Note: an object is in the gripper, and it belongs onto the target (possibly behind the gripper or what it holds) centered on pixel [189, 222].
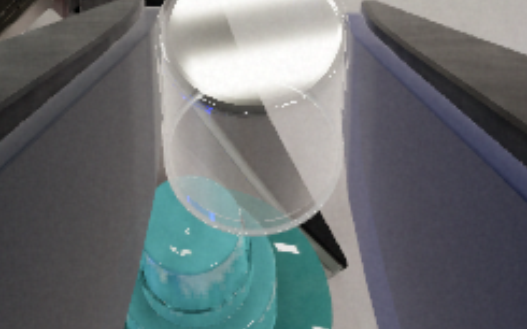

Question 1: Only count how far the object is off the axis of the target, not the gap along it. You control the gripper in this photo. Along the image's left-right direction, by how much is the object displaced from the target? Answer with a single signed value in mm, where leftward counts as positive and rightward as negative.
-9 mm
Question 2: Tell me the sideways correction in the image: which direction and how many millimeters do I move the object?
Left, 9 mm
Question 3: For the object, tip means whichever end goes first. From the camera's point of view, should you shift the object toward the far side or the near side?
The far side
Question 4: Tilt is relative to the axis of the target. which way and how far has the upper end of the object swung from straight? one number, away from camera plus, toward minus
+7°
